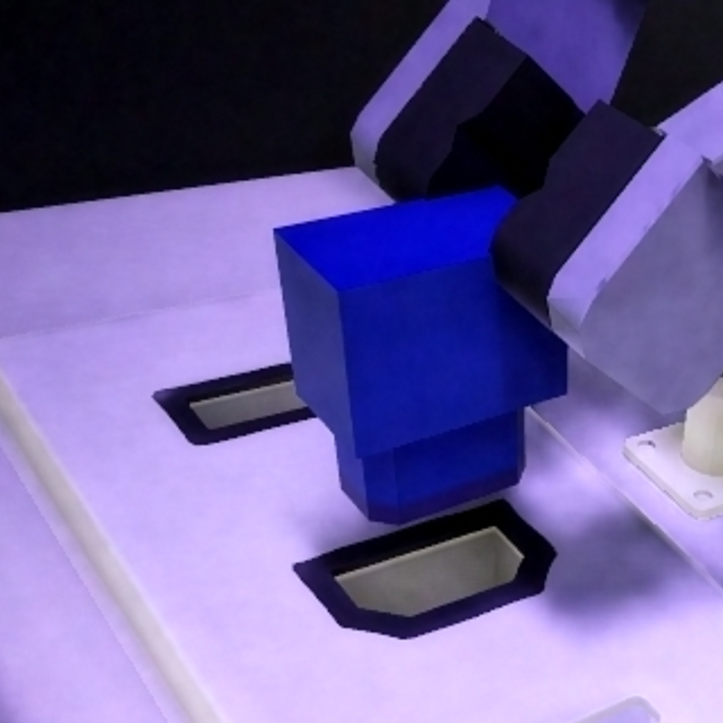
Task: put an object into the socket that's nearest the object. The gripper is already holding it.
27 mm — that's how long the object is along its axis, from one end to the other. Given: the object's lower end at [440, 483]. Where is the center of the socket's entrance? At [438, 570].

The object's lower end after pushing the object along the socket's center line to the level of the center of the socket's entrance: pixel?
[440, 569]
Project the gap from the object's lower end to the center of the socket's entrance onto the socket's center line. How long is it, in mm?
11 mm
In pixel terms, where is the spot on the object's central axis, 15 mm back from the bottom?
[431, 350]
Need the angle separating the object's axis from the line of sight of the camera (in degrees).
53.3 degrees
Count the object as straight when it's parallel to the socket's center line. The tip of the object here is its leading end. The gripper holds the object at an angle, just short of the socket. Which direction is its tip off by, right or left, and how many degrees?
Right, 2.8 degrees
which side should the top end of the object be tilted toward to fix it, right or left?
right
